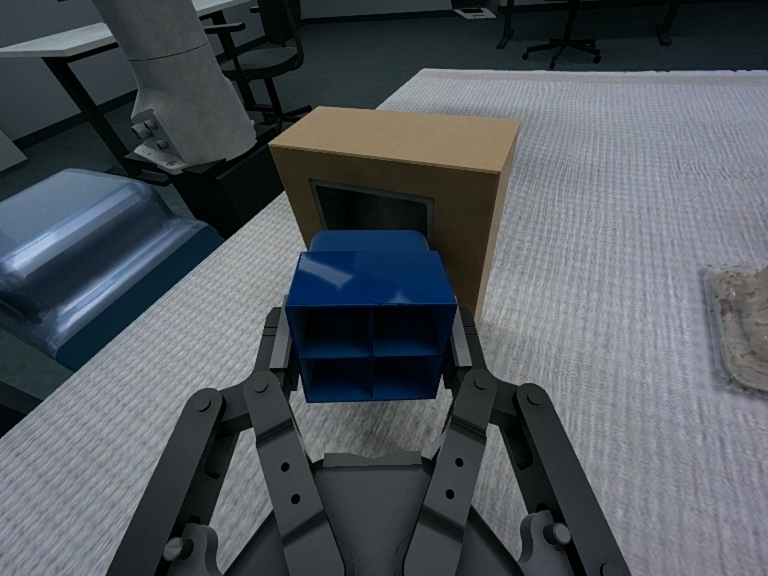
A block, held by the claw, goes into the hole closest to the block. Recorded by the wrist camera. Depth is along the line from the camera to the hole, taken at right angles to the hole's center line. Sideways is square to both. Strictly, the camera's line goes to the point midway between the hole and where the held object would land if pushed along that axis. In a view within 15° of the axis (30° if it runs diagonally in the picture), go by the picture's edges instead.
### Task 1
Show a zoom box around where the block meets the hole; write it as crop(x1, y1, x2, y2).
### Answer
crop(240, 150, 490, 400)
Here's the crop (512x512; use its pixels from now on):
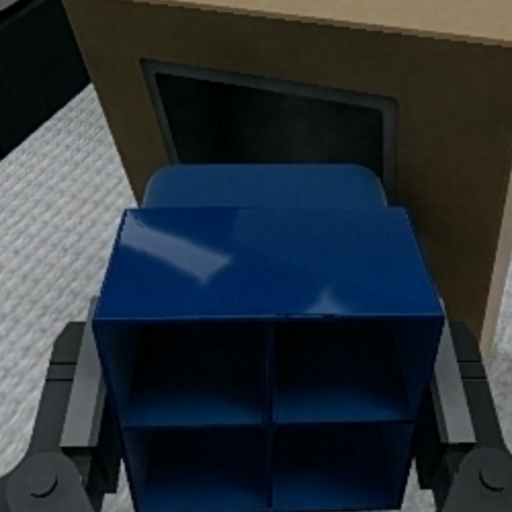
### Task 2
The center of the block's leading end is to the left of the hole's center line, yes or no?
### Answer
no
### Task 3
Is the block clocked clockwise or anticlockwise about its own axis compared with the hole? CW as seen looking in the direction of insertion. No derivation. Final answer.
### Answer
clockwise
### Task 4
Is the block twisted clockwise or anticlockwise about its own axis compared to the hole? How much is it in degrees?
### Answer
clockwise, 5 deg
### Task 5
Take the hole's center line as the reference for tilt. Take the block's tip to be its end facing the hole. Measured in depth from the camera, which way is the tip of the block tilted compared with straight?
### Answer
Away from the camera
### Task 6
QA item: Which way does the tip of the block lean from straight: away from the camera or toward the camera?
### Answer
The tip leans 23° away from the camera.
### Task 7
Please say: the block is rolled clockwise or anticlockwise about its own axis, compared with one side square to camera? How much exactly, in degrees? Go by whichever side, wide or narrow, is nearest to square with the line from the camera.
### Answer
clockwise, 1 deg
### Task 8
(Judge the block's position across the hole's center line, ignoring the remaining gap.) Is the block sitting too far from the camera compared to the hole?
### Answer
Yes
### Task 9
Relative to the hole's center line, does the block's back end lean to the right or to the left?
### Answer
right
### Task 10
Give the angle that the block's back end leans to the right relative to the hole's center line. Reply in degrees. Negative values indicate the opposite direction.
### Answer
19
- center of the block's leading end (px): (265, 260)
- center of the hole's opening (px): (276, 188)
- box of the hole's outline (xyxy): [153, 71, 383, 290]
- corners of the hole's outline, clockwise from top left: (153, 71), (383, 109), (383, 290), (202, 242)
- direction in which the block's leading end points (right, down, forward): [-0.05, -0.63, 0.78]
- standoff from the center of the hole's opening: 19.2 mm
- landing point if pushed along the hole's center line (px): (293, 215)
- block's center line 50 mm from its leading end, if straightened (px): (172, 408)
